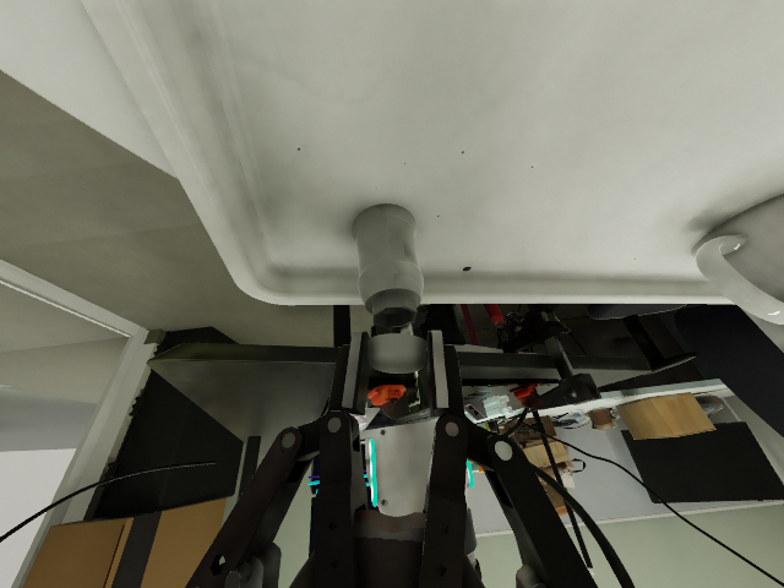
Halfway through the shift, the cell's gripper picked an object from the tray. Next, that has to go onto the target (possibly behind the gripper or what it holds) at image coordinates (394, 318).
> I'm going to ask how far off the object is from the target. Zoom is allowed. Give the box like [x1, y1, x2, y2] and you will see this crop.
[340, 280, 470, 410]
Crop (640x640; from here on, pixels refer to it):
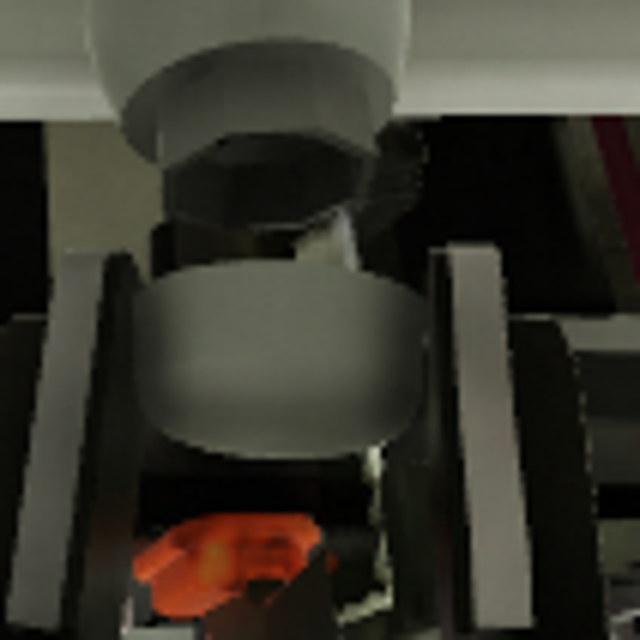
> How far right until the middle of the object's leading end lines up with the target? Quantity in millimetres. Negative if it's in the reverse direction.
+0.4
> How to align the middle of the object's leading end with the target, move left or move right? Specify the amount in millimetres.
Right, 0.4 mm
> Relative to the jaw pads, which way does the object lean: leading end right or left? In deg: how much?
0.0°
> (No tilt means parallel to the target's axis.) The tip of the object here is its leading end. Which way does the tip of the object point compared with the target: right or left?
Right
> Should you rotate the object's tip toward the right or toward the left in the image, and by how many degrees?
Toward the left, 8.1°
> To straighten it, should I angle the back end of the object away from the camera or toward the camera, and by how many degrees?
Toward the camera, 3.2 degrees
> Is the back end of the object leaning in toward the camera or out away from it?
away
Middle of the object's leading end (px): (280, 313)
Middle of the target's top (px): (268, 184)
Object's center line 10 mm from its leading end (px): (278, 409)
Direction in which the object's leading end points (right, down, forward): [0.03, -0.87, 0.48]
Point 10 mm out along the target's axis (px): (278, 269)
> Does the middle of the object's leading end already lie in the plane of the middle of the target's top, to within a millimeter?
No
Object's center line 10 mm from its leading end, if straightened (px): (292, 406)
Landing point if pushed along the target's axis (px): (265, 192)
